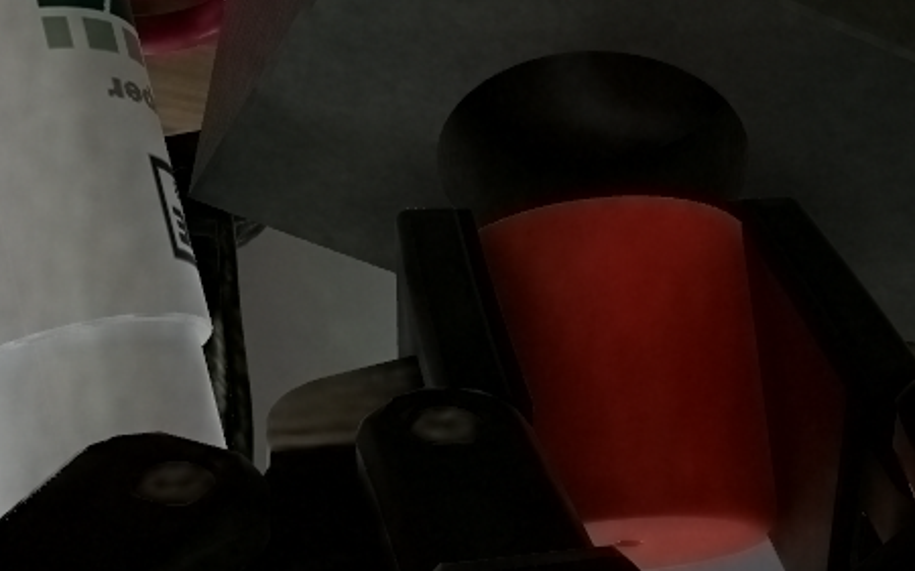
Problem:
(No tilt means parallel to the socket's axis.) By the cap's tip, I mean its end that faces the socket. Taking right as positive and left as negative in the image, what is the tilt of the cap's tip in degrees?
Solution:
-6°
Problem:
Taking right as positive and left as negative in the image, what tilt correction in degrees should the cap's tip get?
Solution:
6°
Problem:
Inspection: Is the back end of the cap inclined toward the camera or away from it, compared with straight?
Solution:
The back end is inclined 20° away from the camera.
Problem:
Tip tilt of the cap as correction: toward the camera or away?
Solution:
As correction, the tip should be tilted 20° away from the camera.
